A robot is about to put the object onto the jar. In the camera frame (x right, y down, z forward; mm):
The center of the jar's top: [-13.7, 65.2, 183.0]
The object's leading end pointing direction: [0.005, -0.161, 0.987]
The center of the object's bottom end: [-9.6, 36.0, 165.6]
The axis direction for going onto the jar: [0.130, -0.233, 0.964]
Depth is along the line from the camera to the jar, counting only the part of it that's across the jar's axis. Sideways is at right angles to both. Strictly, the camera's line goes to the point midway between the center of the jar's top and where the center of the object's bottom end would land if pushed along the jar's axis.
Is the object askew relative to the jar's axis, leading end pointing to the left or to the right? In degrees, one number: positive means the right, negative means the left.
-5

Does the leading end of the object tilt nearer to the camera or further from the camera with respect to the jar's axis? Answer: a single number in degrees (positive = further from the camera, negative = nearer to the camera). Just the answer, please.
+7

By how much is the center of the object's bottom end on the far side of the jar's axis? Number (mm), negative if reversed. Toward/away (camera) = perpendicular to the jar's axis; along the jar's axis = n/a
-32.3
